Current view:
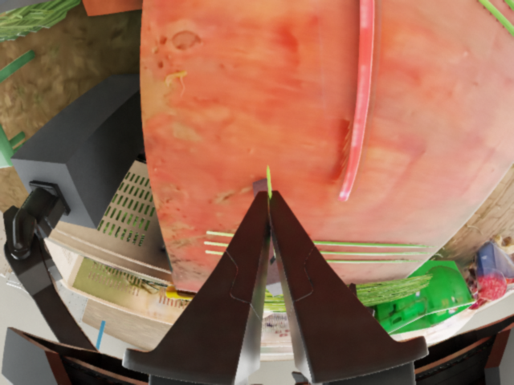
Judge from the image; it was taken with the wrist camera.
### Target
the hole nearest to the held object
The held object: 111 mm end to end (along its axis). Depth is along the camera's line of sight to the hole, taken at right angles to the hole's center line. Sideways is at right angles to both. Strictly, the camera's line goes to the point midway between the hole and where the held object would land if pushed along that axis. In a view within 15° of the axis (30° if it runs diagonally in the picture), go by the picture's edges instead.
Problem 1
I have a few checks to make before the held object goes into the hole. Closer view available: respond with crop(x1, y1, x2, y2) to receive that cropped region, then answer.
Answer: crop(220, 210, 320, 310)
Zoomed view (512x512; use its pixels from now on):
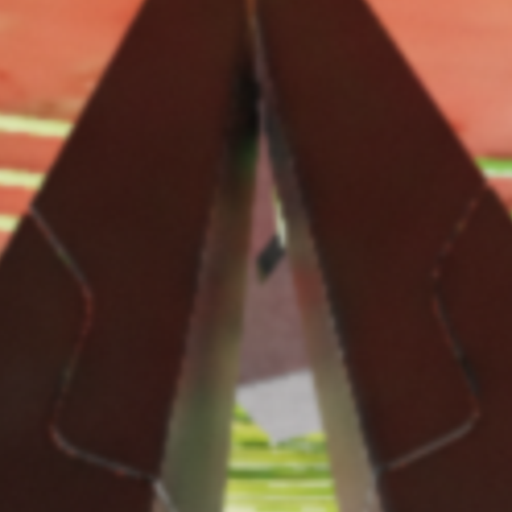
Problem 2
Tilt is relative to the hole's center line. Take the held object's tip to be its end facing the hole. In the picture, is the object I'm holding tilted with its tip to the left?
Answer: Yes
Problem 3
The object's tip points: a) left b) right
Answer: a
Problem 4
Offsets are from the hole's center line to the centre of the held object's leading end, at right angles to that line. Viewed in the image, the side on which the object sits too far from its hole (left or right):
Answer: Right
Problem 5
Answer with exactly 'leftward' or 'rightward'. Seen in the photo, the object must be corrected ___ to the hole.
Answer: leftward
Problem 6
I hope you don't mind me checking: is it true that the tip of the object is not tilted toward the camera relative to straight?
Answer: Yes
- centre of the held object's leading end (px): (283, 241)
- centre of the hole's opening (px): (270, 256)
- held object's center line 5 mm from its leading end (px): (282, 233)
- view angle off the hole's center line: 33°
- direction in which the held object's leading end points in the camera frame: [0.09, 0.51, 0.85]
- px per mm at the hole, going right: 6.7
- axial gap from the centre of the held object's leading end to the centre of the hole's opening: 2.7 mm
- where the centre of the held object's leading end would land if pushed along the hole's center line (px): (288, 250)
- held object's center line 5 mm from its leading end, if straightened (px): (273, 225)
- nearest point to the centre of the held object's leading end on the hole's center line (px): (265, 248)
